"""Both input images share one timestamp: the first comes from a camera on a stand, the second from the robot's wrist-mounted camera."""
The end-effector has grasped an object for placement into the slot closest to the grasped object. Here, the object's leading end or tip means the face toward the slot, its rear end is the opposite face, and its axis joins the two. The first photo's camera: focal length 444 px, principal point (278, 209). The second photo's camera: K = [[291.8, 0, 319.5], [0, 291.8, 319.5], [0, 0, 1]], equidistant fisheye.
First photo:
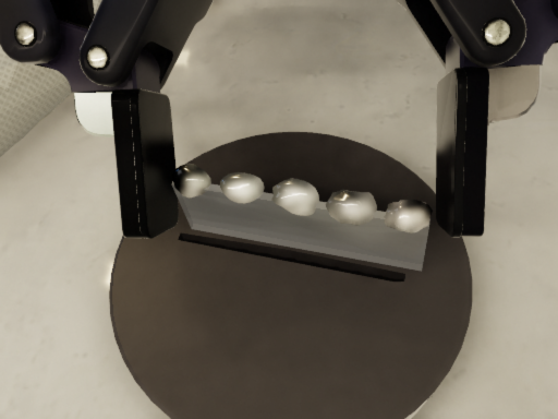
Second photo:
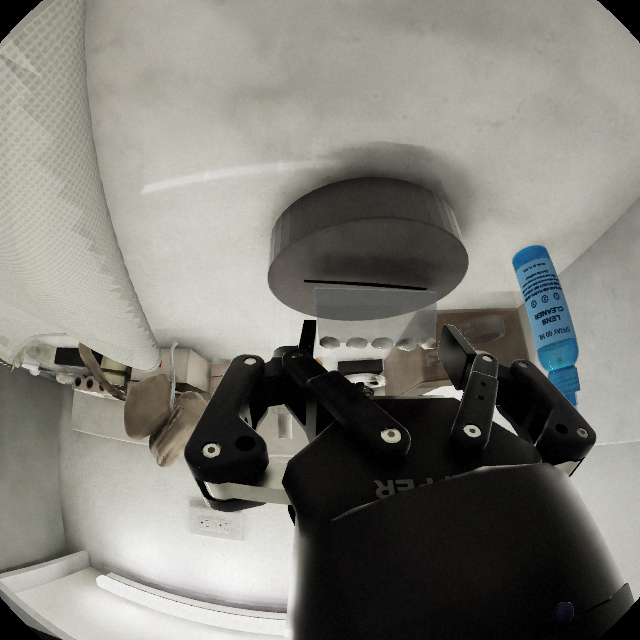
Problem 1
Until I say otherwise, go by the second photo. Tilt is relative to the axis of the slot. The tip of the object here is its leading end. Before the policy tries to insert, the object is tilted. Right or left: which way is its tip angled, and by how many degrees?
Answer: Right, 2.0 degrees

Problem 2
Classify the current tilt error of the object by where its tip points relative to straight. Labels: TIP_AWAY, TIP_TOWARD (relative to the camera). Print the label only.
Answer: TIP_TOWARD

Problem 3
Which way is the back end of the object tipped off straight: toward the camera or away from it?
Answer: The back end is tipped away from the camera.

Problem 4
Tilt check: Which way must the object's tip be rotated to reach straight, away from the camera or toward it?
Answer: The tip must be rotated 8.0° away from the camera.

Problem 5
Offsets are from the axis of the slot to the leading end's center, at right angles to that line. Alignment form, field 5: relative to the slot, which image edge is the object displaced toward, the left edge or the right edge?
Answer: Right edge

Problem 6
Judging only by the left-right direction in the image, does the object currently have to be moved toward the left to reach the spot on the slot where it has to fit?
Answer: Yes
